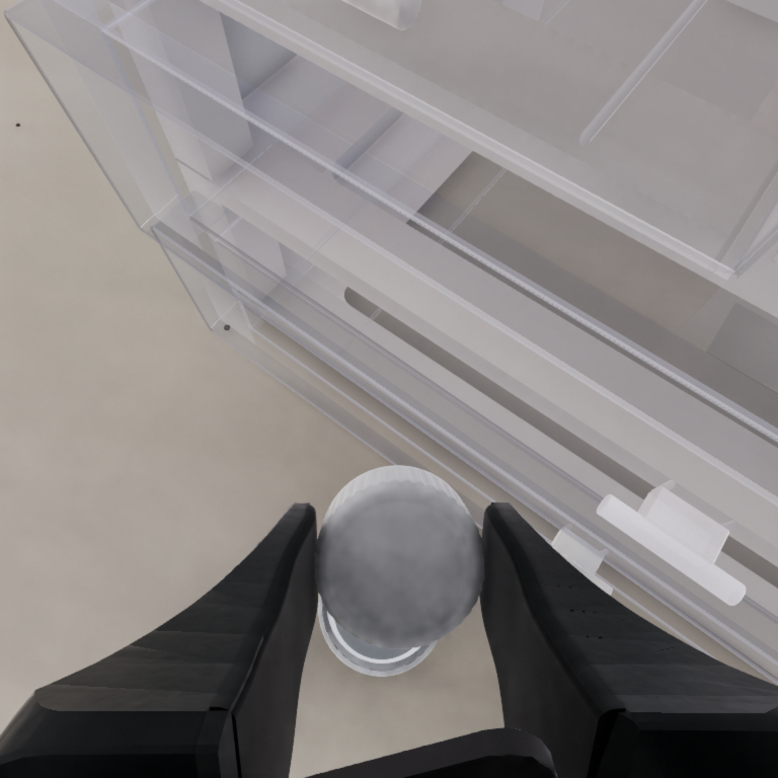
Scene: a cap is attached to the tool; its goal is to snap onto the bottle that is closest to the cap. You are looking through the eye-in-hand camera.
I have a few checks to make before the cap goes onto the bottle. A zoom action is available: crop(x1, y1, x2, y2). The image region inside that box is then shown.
crop(180, 350, 540, 710)
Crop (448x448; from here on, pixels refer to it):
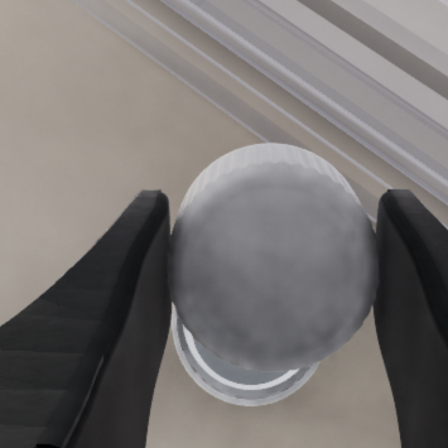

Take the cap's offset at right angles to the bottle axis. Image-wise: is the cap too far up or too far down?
Too far up

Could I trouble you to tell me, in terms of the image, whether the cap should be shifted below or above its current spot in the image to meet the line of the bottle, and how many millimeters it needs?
Below, 13 mm

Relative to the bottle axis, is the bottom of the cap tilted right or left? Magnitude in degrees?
0 degrees

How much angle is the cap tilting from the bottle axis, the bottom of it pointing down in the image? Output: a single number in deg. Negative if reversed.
-27

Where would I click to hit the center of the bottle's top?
[251, 312]

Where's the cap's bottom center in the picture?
[270, 234]

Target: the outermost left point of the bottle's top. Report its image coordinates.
[175, 312]

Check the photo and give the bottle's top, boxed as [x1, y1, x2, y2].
[175, 234, 327, 397]

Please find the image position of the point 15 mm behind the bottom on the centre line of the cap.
[273, 263]

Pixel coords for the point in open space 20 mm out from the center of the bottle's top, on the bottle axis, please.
[252, 306]

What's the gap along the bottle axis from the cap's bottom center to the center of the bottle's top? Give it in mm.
Unclear from nearly end-on: probably 7 to 23 mm. A look from the side would settle it.

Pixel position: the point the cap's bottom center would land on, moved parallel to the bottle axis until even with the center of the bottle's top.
[267, 246]

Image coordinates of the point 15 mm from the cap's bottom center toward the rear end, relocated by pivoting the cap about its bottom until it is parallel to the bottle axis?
[272, 221]
